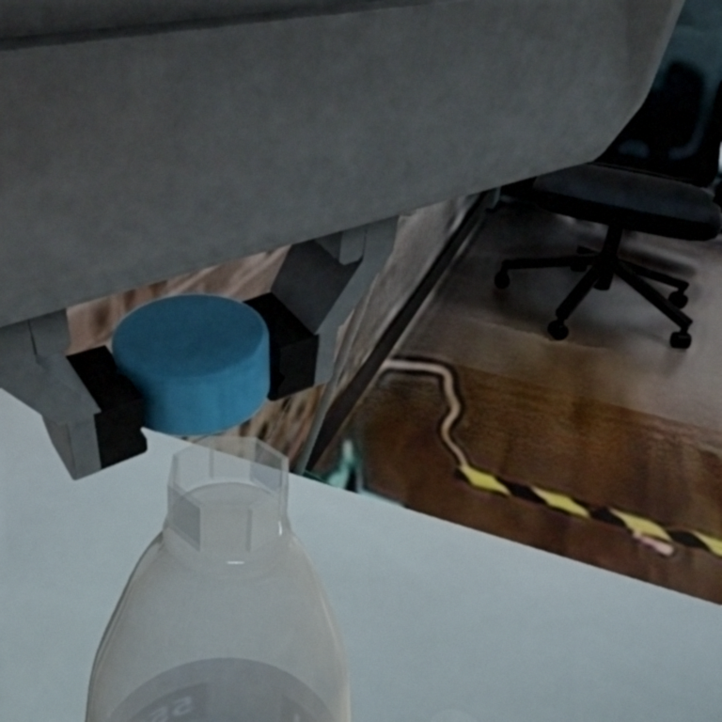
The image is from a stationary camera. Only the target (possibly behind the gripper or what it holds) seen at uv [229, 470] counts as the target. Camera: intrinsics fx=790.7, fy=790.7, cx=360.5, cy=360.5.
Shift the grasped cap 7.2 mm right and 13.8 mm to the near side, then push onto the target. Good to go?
Not yet. Swing the grasped cap's upper end 4° right and 5° to the far side, pivoting on its lower end. Then make that move, and guide it straight on.
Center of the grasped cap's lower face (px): (195, 390)
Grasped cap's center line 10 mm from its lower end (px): (192, 351)
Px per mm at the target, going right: 5.0
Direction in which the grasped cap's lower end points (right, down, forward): [-0.05, 0.81, 0.58]
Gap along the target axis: 10.4 mm
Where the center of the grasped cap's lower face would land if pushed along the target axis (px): (195, 430)
